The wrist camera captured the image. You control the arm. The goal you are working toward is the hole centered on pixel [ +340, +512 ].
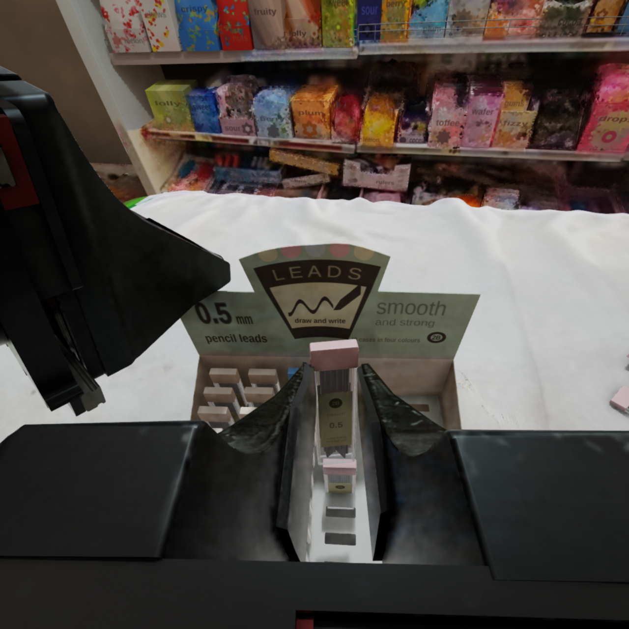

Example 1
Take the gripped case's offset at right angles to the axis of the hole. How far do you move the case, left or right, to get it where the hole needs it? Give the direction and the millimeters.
1.5 mm right
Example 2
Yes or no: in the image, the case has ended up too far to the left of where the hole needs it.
Yes
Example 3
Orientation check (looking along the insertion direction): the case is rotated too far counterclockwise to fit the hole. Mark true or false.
True
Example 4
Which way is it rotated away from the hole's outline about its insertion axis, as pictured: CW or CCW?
CCW
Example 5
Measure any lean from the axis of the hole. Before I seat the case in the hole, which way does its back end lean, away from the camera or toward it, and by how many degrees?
Away from the camera, by 11.6 degrees.
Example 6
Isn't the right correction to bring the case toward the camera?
Yes
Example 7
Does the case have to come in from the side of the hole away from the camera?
Yes
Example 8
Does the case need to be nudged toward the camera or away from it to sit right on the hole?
Toward it
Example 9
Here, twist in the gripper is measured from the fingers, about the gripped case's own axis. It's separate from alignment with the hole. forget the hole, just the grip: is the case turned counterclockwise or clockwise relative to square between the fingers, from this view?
counterclockwise
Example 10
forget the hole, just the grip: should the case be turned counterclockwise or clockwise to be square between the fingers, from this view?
clockwise
